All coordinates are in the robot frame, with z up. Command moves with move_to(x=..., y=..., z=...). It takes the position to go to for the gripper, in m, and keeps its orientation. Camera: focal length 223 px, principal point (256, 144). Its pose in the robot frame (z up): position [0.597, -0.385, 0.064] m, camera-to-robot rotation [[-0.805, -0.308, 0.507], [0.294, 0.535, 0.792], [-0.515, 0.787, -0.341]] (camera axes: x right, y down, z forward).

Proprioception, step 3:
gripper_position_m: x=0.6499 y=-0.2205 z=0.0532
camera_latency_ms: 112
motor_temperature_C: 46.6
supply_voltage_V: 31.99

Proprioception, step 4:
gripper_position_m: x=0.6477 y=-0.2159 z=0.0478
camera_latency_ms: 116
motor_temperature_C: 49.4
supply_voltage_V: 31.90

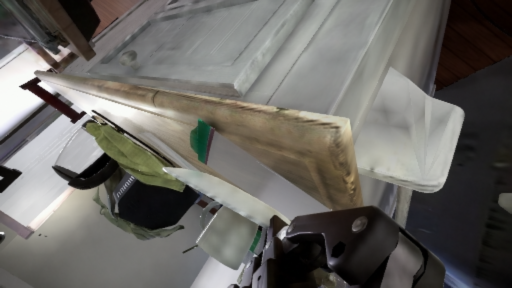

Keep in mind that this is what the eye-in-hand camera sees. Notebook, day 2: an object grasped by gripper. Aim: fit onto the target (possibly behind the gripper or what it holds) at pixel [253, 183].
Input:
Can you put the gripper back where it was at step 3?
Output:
move_to(x=0.6499, y=-0.2205, z=0.0532)
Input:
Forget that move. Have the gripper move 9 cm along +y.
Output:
move_to(x=0.6477, y=-0.1259, z=0.0478)
